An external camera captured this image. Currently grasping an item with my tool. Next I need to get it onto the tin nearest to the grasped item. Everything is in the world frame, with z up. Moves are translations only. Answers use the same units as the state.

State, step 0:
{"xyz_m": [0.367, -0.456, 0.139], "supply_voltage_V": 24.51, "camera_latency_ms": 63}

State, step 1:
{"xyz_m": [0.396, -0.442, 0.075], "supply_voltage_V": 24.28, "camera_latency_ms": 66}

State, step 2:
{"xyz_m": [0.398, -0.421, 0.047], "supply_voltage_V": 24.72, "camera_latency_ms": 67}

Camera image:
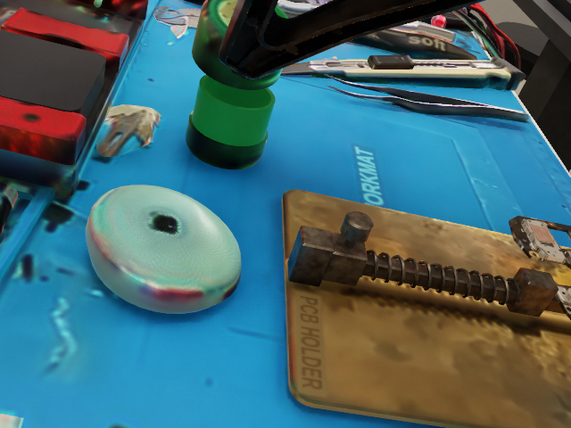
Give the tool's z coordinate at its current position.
0.047 m
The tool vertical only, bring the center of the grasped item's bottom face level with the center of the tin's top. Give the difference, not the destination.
[0.000, 0.000, -0.010]
